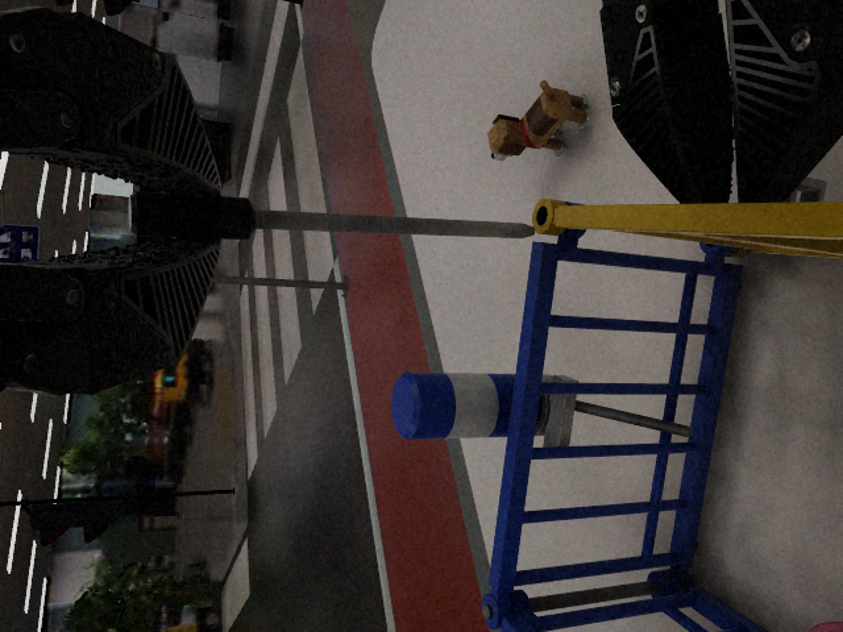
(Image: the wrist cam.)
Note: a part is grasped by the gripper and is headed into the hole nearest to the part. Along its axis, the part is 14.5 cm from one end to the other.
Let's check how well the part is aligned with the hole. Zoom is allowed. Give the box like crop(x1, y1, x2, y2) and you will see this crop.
crop(440, 150, 580, 290)
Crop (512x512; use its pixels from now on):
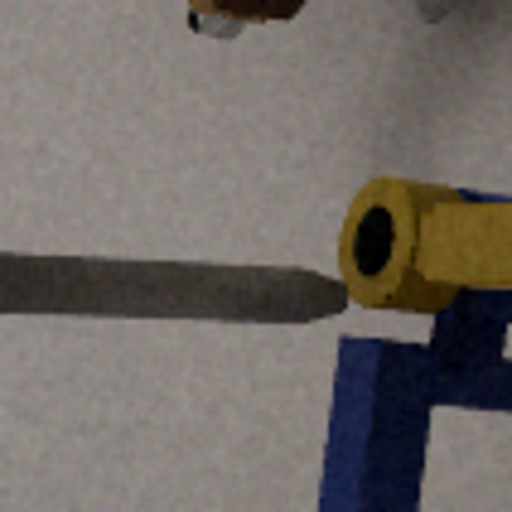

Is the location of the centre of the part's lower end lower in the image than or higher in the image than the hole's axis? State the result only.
lower

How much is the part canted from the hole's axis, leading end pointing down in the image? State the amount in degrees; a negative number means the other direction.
-3

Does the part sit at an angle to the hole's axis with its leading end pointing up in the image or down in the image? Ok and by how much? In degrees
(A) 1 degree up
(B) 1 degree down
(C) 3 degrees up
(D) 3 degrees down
C

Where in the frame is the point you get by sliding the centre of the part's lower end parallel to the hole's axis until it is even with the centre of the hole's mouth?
[354, 299]

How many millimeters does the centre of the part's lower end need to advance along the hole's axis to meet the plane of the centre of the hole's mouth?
1.9 mm

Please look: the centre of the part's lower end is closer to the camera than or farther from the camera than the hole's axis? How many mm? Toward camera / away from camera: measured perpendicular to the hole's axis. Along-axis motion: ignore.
farther, 1.9 mm

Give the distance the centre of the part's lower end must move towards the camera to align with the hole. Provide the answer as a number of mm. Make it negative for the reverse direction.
+1.9

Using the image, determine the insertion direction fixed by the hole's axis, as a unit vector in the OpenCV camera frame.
[0.92, 0.05, 0.40]

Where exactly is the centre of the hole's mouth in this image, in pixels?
[373, 241]

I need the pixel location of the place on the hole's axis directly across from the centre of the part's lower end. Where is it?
[358, 239]

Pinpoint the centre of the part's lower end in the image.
[339, 297]

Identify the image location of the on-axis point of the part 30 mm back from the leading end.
[102, 287]

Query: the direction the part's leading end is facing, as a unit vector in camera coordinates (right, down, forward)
[0.88, -0.03, 0.47]
